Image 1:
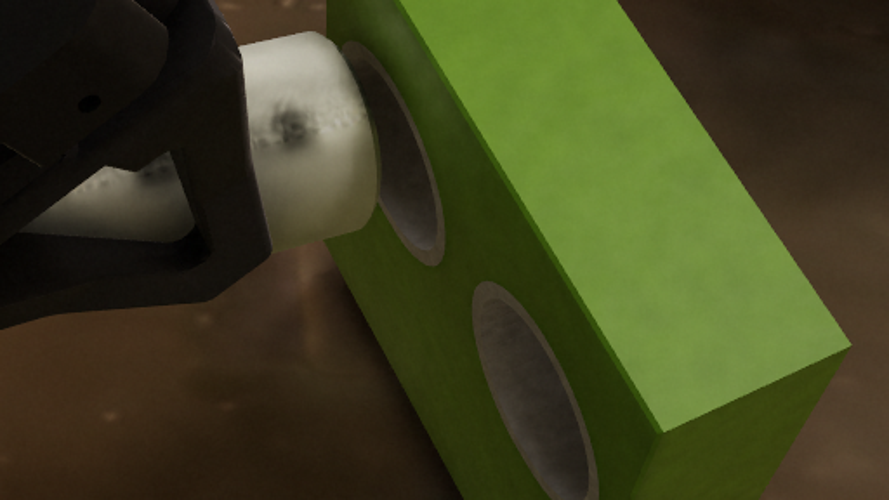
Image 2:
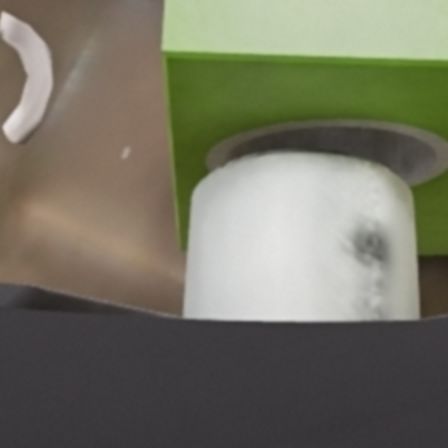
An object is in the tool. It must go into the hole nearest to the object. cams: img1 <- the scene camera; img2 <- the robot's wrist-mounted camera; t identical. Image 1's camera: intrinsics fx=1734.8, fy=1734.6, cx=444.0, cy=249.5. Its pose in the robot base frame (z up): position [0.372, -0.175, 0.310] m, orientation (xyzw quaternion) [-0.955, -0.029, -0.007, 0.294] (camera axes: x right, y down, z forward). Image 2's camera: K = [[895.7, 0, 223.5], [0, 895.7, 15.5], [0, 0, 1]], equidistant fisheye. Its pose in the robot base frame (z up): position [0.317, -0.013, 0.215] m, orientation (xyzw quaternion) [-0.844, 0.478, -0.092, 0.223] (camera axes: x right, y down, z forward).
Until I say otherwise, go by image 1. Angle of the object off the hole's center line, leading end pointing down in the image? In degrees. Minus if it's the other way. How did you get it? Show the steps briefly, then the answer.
Leading end at (338, 129)
30 mm back along its center line: (169, 171)
If it were straight, that would be at (171, 194)
The difference has a component of 21.0 px up in the image
At about 6.25 px/mm, that's 21.0 / 6.25 = 3.4 mm
Its back end leans asin(3.4 / 30) = 7° that way, so its leading end points down in the image
So: 7
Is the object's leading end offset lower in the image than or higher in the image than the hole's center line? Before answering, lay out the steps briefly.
Leading end at (338, 129), hole at (390, 154)
Gap along the axis ≈ 7.2 mm
Pushed straight in, it lands at (377, 114)
Its miss has a component of 41.7 px up in the image
Scale that way ≈ 5.95 px/mm
Offset = 41.7 / 5.95 = 7.0 mm
So: Higher
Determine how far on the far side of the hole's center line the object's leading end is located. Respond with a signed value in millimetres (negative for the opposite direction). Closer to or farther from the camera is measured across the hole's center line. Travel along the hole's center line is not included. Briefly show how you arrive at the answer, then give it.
Image 1: leading end at (338, 129), hole at (390, 154)
Image 2: leading end at (302, 197), hole at (330, 163)
Let g be the gap along the axis, d the offset away from image 1's camera, and s the offset downward in image 1
s ≈ -7.0 mm
In image 1 it looks 6.5 mm out along the axis: 0.96 g + 0.27 d = 6.5
In image 2 it looks -4.4 mm across the axis (right is positive): -0.62 d + 0.78 s = -4.4
Solving: g = 7.3 mm, d = -1.7 mm
So: -1.7
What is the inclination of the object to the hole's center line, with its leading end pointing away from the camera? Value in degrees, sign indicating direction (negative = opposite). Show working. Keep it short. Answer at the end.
If it were straight, the object would be seen about 76° from end-on
It's seen about 68° from end-on
Its back end leans 76 - 68 = 8° towards the camera, so its leading end points away from the camera
So: 8
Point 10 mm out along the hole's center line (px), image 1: (336, 175)
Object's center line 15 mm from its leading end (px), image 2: (301, 288)
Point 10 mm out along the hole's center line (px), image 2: (331, 223)
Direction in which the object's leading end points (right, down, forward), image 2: [0.05, -0.79, 0.61]
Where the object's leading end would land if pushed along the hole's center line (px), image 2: (302, 153)
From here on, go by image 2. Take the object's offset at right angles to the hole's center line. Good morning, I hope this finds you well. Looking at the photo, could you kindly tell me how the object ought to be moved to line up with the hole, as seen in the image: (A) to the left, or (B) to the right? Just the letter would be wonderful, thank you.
B
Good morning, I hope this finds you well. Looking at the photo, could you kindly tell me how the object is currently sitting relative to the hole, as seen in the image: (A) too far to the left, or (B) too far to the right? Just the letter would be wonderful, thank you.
A
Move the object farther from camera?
Yes
